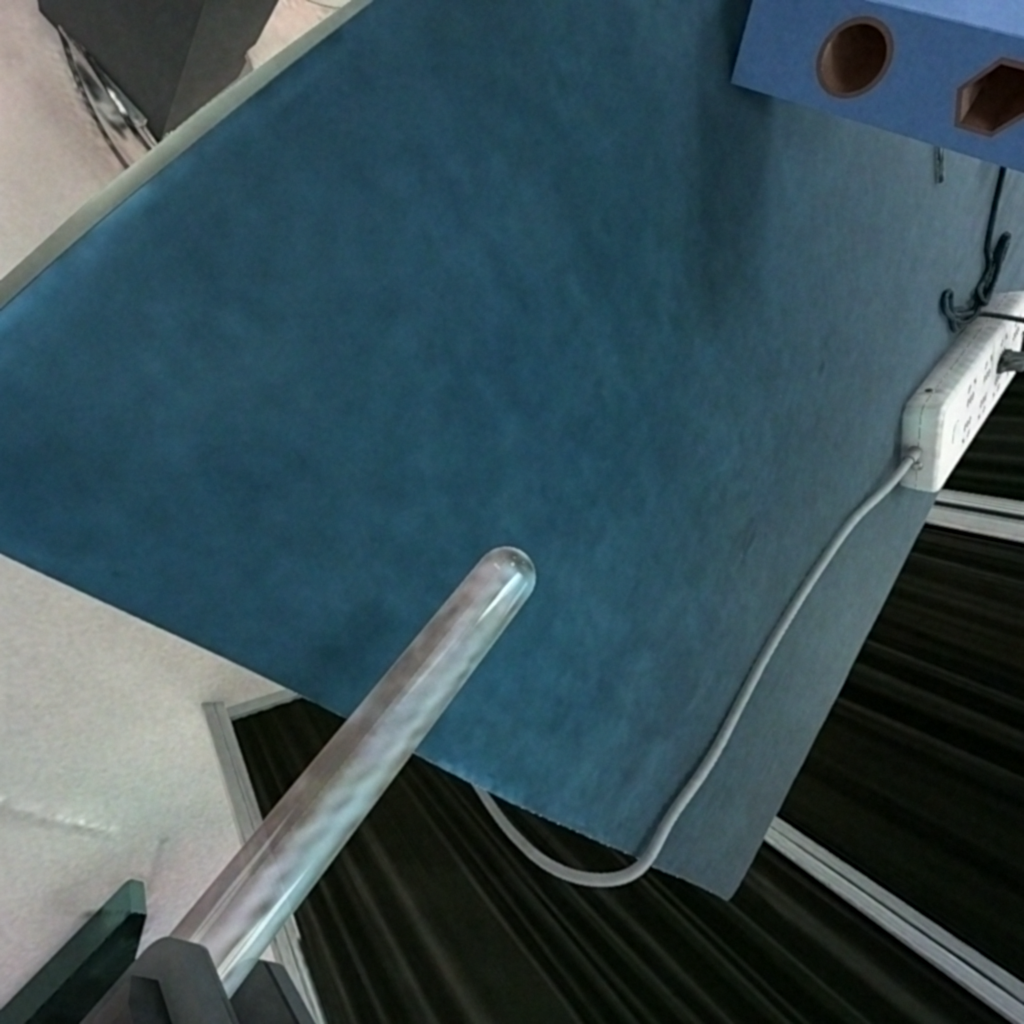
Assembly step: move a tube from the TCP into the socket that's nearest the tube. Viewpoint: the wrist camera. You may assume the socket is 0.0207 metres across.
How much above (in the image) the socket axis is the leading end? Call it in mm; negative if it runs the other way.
-0.5
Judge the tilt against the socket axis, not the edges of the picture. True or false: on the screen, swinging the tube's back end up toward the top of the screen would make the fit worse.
True
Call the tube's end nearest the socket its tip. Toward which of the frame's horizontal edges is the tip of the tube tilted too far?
Toward the bottom edge
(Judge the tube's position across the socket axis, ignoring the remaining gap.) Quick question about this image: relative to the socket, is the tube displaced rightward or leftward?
It's displaced rightward.
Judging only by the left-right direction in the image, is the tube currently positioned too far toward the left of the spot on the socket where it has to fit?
No
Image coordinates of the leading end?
(522, 555)
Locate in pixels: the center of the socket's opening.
(853, 59)
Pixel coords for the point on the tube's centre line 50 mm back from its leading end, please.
(393, 719)
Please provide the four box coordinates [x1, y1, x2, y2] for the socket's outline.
[821, 23, 886, 92]
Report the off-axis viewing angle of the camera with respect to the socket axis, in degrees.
29°
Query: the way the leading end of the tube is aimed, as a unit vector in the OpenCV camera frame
[0.58, -0.68, 0.45]
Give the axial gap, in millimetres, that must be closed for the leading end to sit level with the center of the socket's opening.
214.3 mm
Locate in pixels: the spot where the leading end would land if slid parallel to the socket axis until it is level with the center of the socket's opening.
(862, 66)
